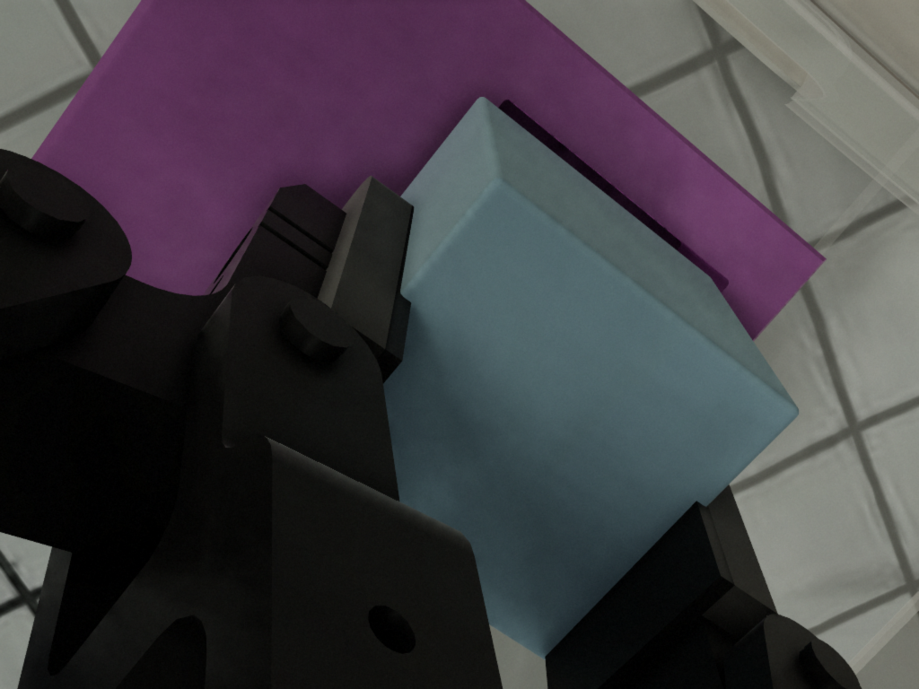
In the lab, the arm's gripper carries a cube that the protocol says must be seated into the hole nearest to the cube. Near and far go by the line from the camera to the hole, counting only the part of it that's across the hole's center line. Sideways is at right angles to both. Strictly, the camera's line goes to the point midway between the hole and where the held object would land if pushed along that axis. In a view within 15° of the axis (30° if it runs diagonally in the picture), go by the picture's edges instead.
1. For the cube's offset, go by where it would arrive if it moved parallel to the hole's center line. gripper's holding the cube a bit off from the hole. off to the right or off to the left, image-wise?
to the left
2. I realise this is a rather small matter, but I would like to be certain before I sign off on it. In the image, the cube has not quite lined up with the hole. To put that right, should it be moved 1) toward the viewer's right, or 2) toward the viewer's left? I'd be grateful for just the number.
1
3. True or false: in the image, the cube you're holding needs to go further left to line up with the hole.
False
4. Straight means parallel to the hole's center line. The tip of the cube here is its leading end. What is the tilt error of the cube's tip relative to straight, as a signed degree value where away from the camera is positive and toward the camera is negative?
-3°
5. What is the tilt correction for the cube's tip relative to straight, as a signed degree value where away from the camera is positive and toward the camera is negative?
+3°
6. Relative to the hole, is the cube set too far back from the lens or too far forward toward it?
Too far forward toward the lens, 3.7 mm.
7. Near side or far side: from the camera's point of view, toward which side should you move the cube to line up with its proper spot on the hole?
Far side
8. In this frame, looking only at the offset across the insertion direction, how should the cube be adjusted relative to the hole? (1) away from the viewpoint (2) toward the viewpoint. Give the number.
1
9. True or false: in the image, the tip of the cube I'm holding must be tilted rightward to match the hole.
False
